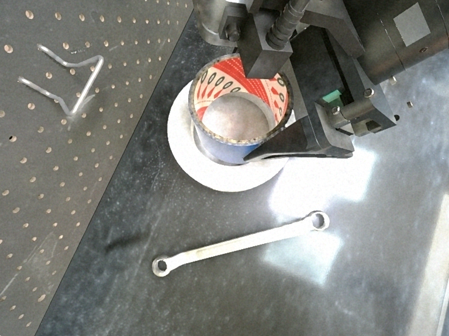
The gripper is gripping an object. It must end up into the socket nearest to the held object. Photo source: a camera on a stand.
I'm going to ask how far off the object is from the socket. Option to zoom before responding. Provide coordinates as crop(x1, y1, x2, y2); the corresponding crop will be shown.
crop(160, 40, 320, 200)
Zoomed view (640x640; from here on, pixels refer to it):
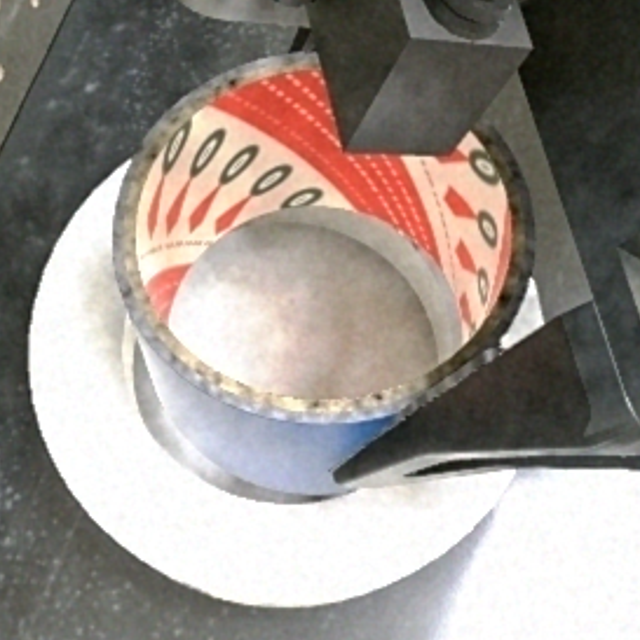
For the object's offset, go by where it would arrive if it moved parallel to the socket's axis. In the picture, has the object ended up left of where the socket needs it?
No
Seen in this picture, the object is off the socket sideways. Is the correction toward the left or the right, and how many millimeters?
Toward the left, 6.6 mm
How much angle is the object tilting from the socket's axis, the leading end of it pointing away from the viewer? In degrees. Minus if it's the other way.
-6
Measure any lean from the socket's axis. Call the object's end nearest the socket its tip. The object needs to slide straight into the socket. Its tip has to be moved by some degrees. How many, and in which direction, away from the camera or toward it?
6 degrees, away from the camera.
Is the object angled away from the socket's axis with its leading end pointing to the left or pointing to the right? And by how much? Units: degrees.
Right, 2 degrees
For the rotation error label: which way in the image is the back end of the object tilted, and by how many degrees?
Left, 2°
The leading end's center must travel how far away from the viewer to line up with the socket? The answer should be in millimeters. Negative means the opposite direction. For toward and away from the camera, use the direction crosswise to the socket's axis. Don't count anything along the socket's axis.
-0.9
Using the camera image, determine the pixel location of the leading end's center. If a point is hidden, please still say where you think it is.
(314, 335)
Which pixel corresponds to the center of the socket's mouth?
(287, 343)
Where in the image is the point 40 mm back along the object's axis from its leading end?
(320, 247)
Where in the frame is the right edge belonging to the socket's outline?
(451, 360)
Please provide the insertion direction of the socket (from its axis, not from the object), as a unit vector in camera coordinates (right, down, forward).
[0.01, 0.16, 0.99]
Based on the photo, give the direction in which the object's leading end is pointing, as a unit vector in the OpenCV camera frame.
[0.03, 0.26, 0.97]
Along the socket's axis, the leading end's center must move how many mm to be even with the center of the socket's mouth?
5.4 mm
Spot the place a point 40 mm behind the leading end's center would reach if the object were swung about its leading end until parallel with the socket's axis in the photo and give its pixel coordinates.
(324, 265)
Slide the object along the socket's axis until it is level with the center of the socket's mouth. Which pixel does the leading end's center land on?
(312, 342)
